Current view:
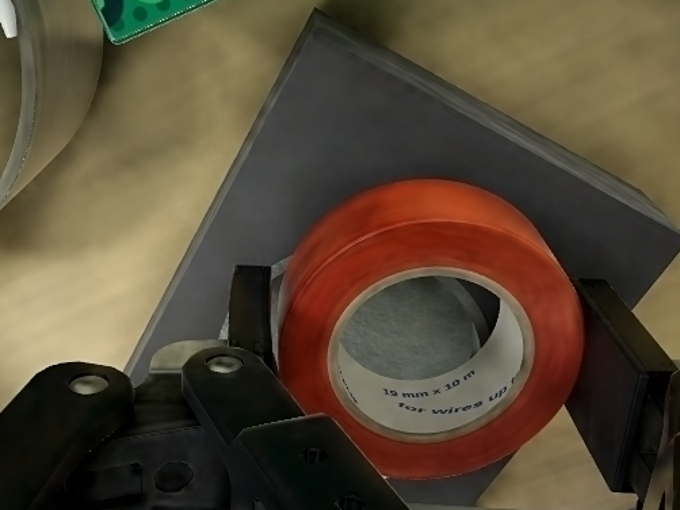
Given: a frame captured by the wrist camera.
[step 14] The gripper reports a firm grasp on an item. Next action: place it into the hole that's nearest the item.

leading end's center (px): [415, 308]
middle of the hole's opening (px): [352, 370]
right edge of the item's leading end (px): [556, 288]
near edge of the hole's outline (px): [335, 254]
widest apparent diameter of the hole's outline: 255 px
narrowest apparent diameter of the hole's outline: 219 px
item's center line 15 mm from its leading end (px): [426, 348]
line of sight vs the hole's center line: 30°
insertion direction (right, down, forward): [0.07, -0.45, 0.89]
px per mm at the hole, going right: 4.7
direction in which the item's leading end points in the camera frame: [0.03, -0.47, 0.88]
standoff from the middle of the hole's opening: 10.2 mm
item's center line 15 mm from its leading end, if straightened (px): [423, 346]
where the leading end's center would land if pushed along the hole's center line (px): [410, 286]
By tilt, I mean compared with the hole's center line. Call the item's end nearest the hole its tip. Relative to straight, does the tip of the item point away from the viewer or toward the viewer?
toward
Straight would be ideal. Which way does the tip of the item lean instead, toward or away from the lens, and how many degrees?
Toward the lens, 2°
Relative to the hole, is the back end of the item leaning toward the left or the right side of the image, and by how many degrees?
Toward the right side, 2 degrees
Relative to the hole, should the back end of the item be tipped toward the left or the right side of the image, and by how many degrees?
Toward the left side, 2 degrees
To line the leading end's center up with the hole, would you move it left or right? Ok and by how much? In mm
left, 14.2 mm
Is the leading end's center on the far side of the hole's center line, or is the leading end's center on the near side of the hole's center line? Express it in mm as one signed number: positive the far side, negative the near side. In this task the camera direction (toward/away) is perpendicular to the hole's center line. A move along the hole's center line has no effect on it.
-17.9
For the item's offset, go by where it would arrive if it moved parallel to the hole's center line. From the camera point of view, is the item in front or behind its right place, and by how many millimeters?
In front, 17.9 mm
